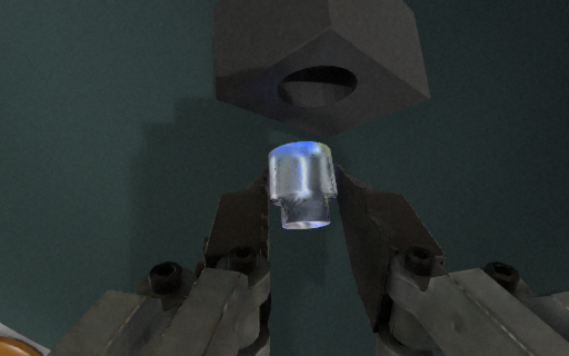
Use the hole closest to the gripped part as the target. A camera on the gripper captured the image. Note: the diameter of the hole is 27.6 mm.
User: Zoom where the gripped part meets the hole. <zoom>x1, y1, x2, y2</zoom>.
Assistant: <zoom>130, 30, 360, 260</zoom>
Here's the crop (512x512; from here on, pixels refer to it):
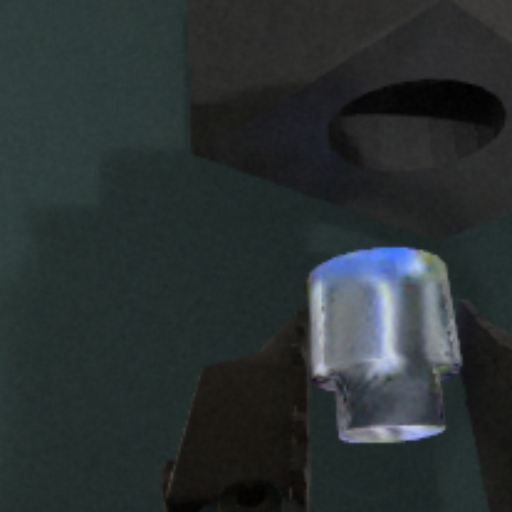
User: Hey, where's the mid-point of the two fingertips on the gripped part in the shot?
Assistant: (380, 316)
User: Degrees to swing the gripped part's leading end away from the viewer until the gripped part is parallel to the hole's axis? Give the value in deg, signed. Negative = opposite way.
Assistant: -3
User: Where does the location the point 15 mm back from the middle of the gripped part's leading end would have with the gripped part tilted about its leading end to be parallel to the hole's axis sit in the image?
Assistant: (384, 362)
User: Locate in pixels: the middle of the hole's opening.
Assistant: (415, 130)
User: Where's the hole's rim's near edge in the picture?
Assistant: (414, 80)
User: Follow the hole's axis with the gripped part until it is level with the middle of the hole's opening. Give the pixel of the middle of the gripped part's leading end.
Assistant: (366, 159)
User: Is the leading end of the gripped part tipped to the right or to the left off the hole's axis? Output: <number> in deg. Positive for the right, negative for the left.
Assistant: -1
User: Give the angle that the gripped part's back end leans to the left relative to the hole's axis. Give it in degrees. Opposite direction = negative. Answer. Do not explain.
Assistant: -1
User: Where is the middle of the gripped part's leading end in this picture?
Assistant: (376, 270)
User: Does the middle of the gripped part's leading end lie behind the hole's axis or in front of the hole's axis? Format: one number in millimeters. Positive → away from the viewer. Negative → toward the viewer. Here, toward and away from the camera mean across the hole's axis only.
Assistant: 7.9
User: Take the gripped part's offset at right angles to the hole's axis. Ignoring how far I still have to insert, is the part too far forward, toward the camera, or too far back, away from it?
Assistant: It's too far back.
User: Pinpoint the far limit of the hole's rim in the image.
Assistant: (416, 170)
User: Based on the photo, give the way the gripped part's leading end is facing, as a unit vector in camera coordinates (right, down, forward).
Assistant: [-0.08, -0.95, 0.31]
